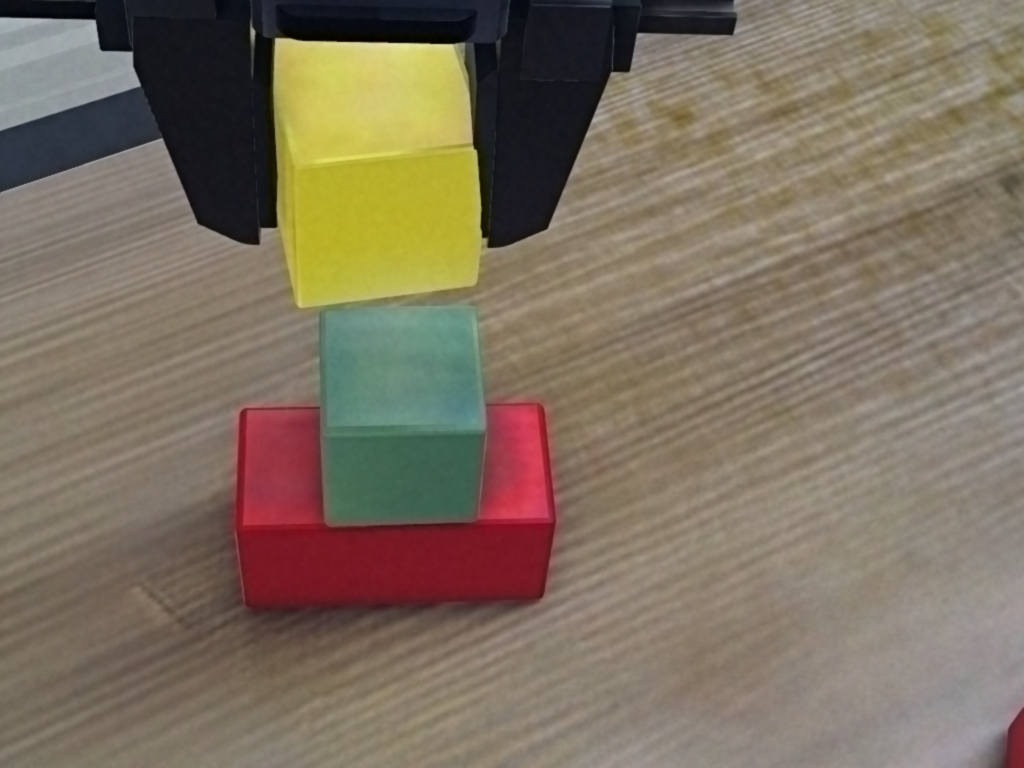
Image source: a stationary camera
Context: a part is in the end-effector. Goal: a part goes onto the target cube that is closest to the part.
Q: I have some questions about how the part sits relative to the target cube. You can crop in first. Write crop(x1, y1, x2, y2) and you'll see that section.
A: crop(30, 20, 560, 550)
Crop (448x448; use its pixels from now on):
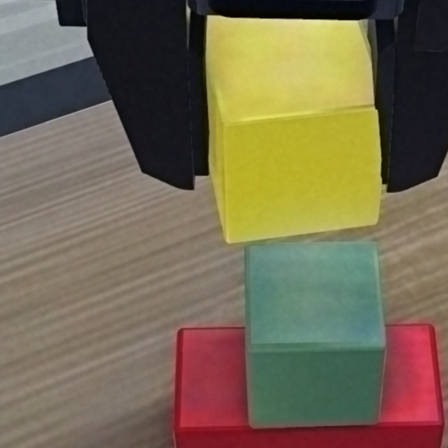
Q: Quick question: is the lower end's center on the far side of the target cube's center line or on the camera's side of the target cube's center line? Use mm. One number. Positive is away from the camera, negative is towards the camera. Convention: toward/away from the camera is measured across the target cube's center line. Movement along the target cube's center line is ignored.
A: 0.9
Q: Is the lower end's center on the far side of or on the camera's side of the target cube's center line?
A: far side
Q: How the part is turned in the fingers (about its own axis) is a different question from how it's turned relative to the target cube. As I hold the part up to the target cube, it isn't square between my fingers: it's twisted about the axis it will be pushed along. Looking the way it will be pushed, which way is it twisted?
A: Counterclockwise
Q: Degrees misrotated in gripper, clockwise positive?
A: -10°
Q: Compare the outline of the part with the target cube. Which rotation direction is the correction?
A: Clockwise
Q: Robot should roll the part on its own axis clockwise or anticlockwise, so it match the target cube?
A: clockwise
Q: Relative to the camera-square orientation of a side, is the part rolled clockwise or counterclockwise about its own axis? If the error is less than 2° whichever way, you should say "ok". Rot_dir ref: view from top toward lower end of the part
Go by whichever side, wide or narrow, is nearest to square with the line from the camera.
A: counterclockwise
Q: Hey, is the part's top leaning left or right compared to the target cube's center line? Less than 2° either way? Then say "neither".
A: neither
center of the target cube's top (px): (314, 292)
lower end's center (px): (288, 179)
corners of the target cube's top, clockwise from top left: (243, 240), (378, 238), (387, 346), (244, 350)
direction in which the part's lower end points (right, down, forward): [-0.09, 0.61, 0.79]
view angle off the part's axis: 43°
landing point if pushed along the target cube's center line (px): (288, 288)
